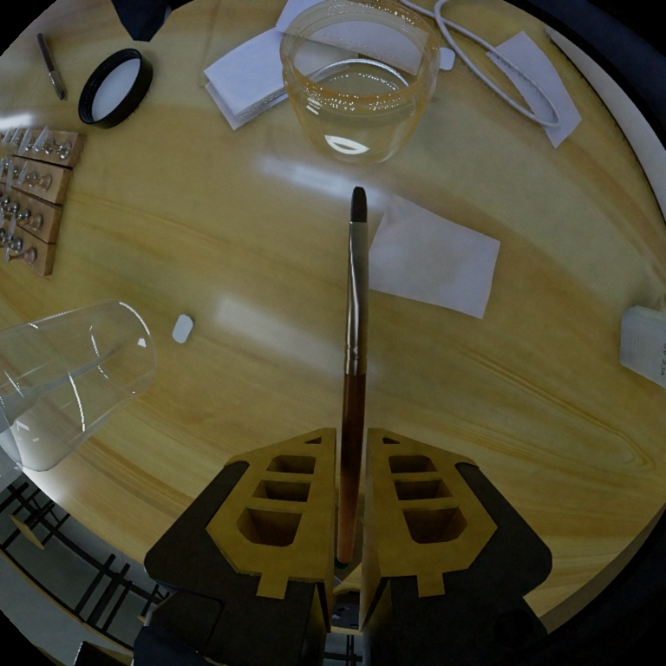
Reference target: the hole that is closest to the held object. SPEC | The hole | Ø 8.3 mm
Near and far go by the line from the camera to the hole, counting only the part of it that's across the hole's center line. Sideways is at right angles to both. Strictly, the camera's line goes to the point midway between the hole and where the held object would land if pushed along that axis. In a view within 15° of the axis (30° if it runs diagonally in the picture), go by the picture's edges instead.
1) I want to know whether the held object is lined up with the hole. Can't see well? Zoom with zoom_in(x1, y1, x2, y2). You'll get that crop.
zoom_in(310, 510, 410, 610)
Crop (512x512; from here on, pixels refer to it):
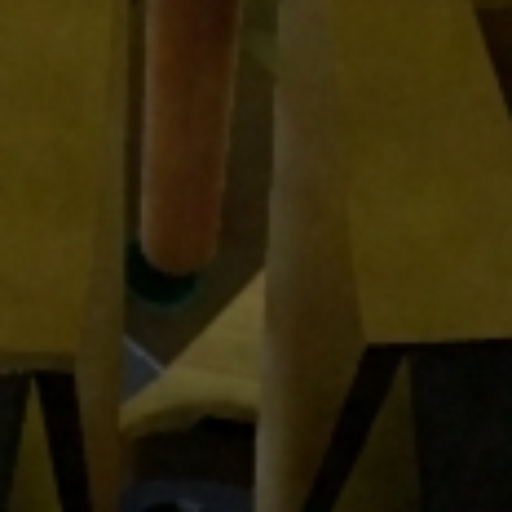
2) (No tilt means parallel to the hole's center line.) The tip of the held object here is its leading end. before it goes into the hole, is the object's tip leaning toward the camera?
no
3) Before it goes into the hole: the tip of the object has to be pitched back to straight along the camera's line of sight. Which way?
Toward the lens
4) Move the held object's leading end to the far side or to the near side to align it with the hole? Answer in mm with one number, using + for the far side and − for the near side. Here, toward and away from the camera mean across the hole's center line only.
0.2
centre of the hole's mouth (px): (158, 270)
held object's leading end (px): (178, 250)
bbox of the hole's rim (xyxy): [119, 235, 196, 305]
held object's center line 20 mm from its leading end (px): (184, 155)
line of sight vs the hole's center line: 39°
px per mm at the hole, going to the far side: 7.6
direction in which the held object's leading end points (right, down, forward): [0.00, 0.94, 0.35]
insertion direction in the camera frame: [-0.43, 0.87, 0.26]
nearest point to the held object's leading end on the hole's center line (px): (179, 250)
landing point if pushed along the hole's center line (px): (156, 270)
